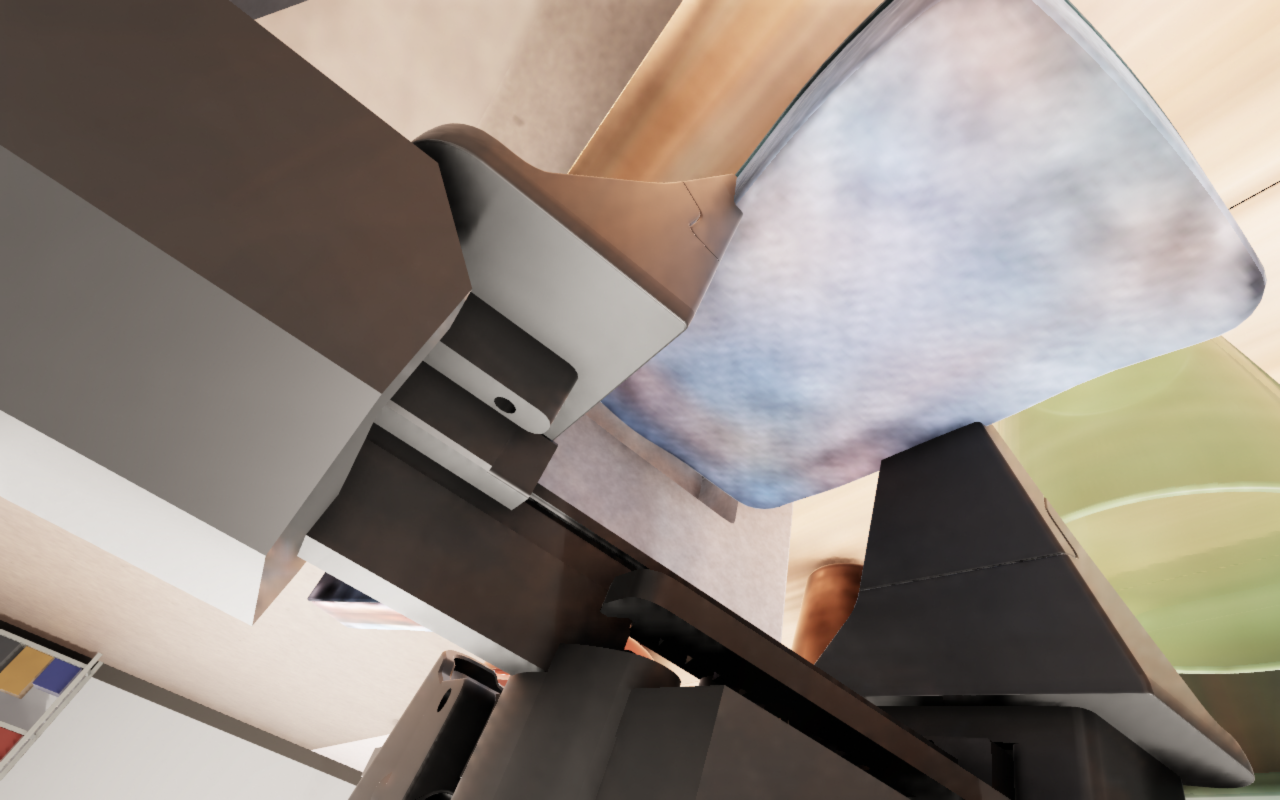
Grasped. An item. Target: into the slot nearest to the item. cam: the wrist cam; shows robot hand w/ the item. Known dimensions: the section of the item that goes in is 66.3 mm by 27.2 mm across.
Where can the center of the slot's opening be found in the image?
(660, 426)

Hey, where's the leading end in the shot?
(675, 416)

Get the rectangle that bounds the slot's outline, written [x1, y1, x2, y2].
[551, 322, 746, 527]

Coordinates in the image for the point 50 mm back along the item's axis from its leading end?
(814, 321)

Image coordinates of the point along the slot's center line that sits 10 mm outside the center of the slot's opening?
(684, 411)

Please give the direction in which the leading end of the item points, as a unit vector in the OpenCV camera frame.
[-0.54, 0.42, 0.73]

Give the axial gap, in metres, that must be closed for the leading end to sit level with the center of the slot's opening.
0.0100 m

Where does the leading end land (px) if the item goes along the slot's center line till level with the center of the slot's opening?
(652, 430)

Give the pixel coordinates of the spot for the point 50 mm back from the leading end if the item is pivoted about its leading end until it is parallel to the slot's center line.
(830, 323)

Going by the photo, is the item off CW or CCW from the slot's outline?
It's off 2° CW.

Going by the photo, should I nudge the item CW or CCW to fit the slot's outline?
Nudge it 2° CCW.

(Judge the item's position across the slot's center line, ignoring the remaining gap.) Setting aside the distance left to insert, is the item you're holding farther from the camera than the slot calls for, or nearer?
Nearer

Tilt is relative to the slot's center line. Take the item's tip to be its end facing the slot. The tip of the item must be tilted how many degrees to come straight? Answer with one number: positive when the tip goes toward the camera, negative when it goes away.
+6°

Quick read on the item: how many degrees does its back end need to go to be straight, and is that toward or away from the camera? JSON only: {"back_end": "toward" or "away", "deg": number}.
{"back_end": "away", "deg": 6}

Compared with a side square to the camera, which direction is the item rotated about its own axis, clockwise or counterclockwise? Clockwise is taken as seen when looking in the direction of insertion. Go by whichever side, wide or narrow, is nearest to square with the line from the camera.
counterclockwise

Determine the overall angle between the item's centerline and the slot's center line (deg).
7 deg
